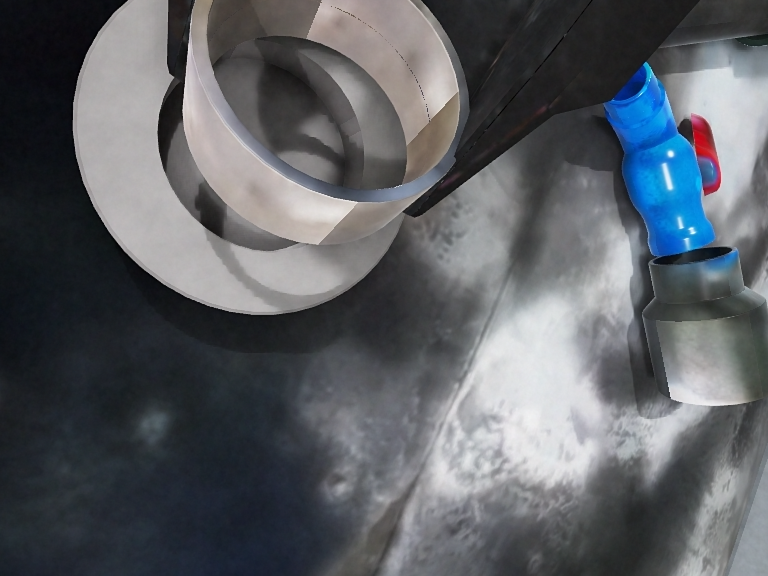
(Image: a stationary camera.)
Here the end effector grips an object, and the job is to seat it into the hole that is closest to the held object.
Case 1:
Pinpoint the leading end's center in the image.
x=310, y=132
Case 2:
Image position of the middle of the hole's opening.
x=271, y=148
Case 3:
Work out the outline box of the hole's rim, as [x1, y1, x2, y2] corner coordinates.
[157, 39, 364, 251]
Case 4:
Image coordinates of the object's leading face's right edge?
x=414, y=142
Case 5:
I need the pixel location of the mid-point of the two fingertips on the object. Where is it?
x=301, y=150
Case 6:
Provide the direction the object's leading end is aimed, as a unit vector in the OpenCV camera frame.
[-0.42, 0.23, 0.88]
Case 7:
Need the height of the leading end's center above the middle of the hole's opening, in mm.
21.8 mm
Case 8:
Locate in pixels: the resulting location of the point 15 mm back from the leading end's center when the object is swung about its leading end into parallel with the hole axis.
x=343, y=111
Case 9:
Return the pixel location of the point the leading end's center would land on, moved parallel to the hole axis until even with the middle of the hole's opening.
x=278, y=153
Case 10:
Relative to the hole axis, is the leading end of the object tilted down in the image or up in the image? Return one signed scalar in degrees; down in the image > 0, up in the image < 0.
17
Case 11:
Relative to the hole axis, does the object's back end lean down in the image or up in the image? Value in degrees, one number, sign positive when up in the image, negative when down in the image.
17
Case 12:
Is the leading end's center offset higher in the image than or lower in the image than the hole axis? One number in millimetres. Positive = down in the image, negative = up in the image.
1.0
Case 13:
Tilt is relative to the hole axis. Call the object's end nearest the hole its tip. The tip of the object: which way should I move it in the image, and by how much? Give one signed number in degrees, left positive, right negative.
2°
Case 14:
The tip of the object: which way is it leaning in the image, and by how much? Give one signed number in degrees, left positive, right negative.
-2°
